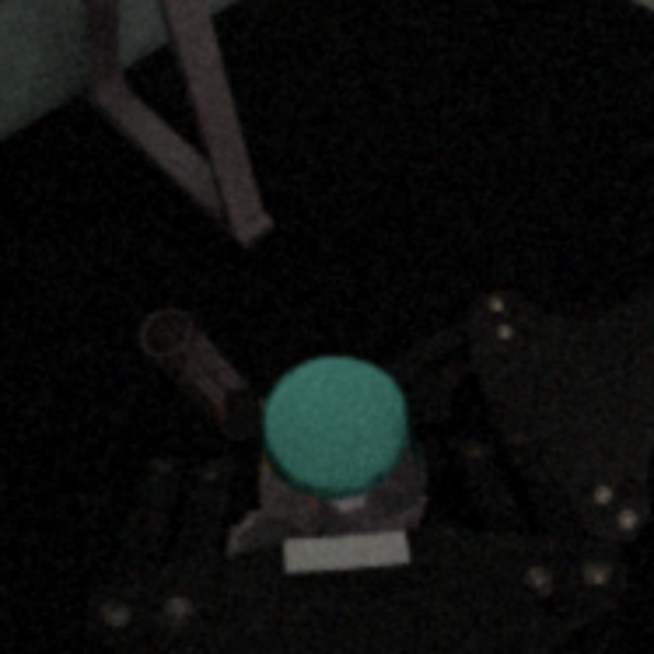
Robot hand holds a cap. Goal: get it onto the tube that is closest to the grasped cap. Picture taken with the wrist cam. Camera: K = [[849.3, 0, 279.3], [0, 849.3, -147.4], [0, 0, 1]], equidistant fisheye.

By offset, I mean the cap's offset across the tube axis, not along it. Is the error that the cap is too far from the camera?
Yes
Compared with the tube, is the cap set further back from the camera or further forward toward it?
Further back
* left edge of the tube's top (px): [319, 467]
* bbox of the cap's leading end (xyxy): [261, 367, 407, 500]
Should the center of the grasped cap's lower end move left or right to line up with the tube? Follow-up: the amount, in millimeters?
right, 11.3 mm
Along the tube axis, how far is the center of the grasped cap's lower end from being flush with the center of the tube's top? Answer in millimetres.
Hard to tell at this size: about 1 to 26 mm. A closer look would help.
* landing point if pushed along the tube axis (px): [332, 459]
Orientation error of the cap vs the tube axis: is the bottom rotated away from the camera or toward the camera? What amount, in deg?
away, 10 deg
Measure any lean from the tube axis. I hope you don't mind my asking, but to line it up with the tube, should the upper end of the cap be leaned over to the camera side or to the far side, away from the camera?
Far side
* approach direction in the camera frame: [0.02, 0.86, 0.50]
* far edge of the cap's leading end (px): [344, 367]
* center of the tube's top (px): [375, 474]
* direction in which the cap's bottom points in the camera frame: [0.03, 0.76, 0.65]
